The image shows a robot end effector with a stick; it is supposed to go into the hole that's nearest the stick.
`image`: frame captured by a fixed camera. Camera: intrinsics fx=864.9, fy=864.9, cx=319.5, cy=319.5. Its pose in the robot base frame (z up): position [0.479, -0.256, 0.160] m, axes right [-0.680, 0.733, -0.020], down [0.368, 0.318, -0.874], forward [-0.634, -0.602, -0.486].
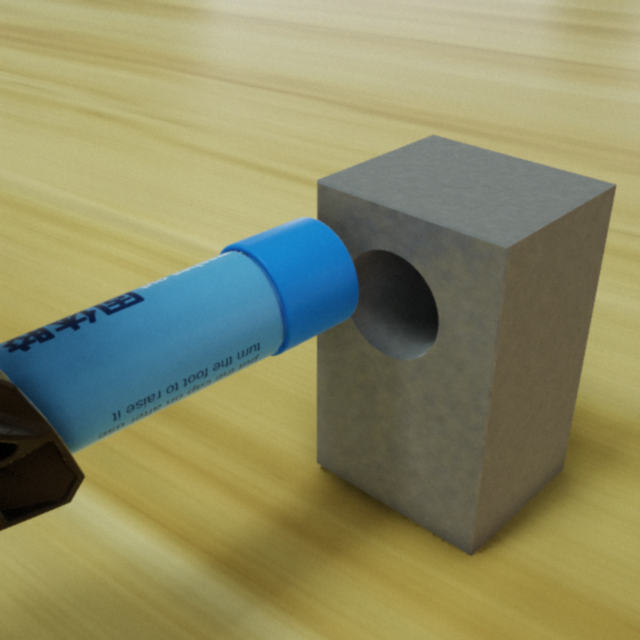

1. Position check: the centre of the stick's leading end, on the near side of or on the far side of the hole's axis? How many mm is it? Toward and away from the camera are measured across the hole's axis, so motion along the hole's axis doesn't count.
Far side, 4 mm
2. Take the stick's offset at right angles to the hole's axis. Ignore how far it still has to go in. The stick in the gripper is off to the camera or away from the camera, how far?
Away from the camera, 4 mm.
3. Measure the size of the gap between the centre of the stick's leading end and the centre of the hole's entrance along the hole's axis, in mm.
11 mm
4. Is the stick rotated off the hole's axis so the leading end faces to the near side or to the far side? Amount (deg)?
Near side, 6°
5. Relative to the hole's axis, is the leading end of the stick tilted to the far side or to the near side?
Near side
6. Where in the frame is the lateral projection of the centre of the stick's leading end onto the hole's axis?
(360, 322)
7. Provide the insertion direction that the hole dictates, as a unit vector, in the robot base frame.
[-1.00, 0.00, 0.00]
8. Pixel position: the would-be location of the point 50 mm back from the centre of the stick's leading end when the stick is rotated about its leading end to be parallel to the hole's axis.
(147, 354)
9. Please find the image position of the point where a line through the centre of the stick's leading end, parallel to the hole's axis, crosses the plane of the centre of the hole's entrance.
(351, 255)
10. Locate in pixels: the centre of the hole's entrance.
(389, 305)
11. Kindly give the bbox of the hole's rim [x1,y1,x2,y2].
[344, 249, 438, 359]
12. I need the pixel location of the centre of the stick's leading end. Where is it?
(321, 269)
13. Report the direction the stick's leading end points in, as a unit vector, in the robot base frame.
[-0.99, 0.11, 0.04]
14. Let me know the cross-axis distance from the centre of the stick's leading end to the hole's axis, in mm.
15 mm
